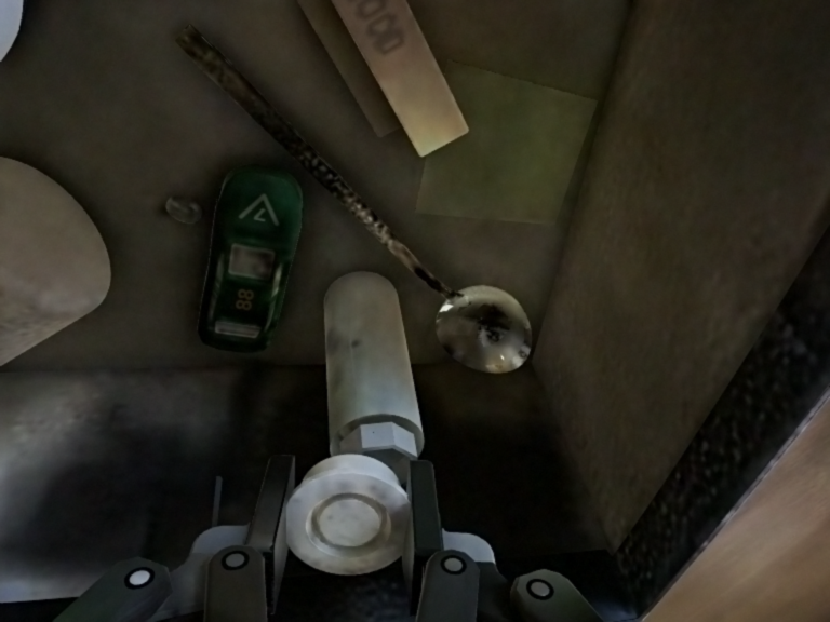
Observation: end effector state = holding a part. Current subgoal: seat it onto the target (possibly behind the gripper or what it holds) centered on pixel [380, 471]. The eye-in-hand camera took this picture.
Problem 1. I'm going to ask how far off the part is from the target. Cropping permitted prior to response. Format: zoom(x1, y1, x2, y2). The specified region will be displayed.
zoom(220, 340, 470, 590)
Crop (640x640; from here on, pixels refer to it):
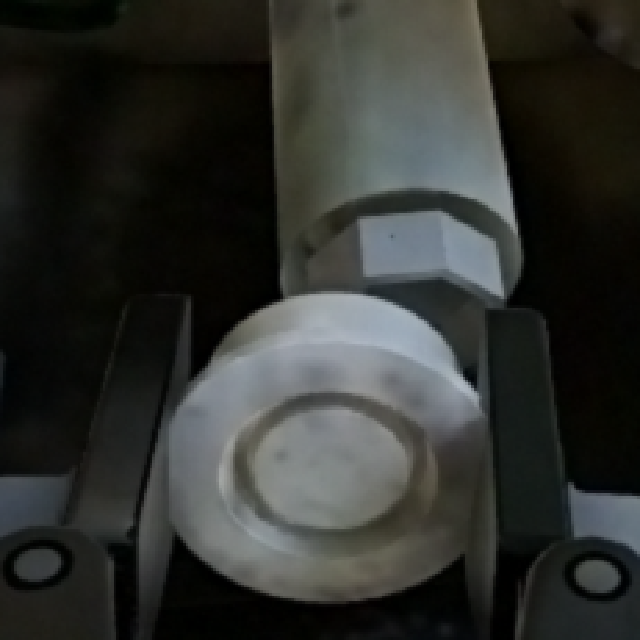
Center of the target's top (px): (409, 336)
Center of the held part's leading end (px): (334, 397)
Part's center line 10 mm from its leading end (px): (330, 462)
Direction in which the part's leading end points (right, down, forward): [-0.04, -0.43, 0.90]
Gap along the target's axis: 6.0 mm
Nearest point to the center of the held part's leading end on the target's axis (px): (414, 381)
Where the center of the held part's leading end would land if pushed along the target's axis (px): (331, 351)

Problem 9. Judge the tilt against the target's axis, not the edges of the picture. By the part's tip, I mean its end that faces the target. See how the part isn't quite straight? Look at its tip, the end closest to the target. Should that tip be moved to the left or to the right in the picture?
Left

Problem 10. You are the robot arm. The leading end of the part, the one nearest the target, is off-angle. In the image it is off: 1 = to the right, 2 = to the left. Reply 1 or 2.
1

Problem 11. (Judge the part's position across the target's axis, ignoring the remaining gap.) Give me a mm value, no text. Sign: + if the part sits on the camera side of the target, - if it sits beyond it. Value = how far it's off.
-1.2

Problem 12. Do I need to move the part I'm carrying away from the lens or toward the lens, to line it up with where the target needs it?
I need to move it toward the lens.

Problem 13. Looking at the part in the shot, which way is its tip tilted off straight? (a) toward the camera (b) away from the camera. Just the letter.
b
